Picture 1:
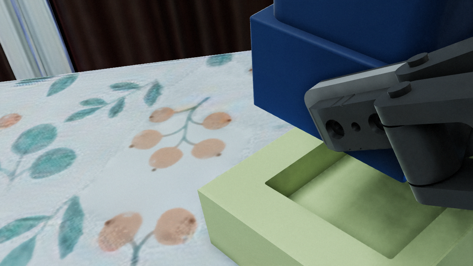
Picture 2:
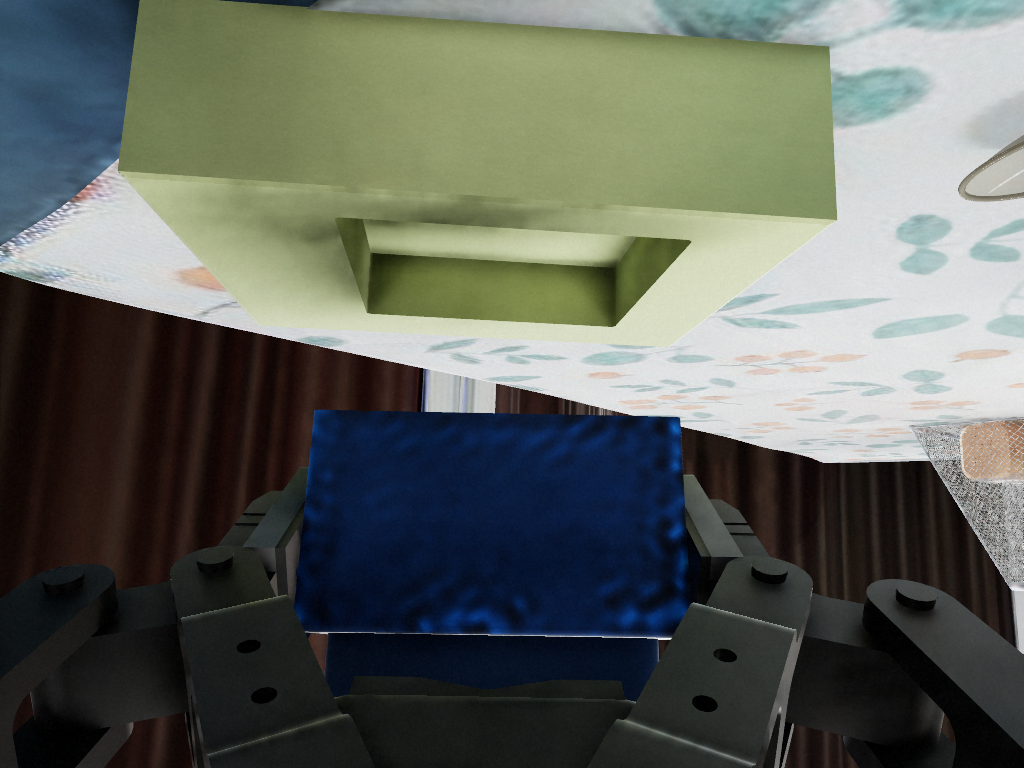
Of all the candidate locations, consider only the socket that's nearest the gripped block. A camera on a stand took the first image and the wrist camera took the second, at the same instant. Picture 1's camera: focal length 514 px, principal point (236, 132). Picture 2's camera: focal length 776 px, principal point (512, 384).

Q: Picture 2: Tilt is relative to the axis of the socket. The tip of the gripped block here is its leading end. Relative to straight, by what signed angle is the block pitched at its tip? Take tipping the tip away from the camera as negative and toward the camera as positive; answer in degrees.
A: -9°

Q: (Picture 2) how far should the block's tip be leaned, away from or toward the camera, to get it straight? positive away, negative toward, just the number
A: -9°
